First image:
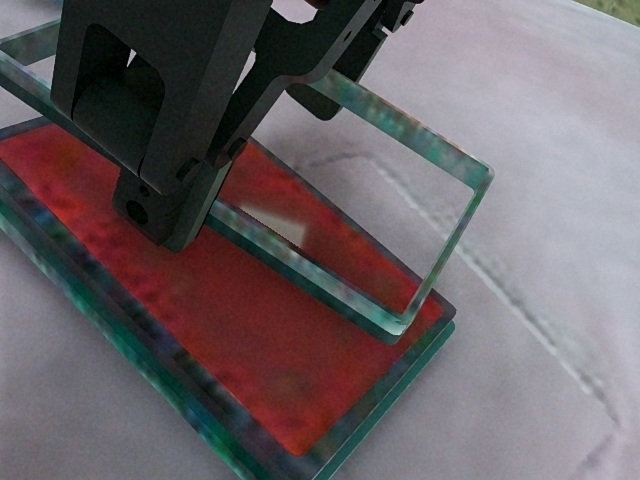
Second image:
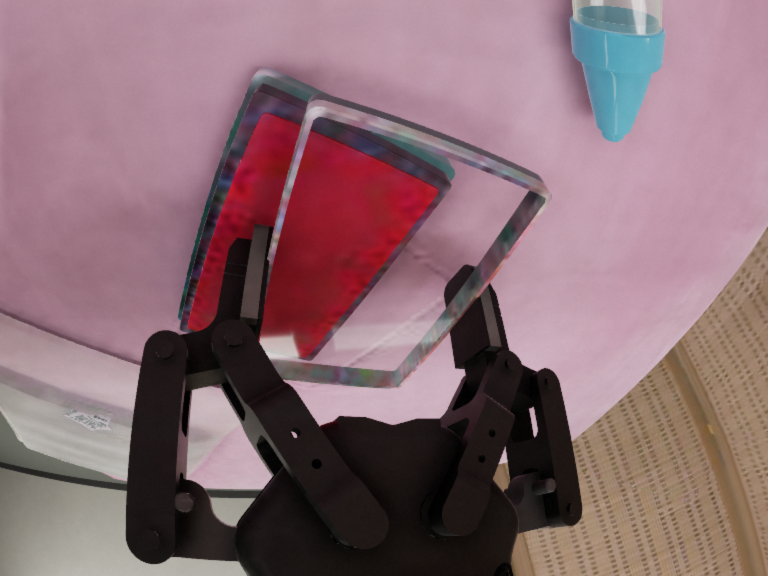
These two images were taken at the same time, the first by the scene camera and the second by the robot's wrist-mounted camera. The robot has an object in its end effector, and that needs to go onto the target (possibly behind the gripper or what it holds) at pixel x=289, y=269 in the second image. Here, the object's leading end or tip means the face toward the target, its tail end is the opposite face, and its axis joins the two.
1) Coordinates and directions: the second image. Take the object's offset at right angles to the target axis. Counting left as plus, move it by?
30.5 mm

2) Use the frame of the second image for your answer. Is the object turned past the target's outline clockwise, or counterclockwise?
counterclockwise

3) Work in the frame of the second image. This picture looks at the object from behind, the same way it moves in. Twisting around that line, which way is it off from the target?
Counterclockwise.
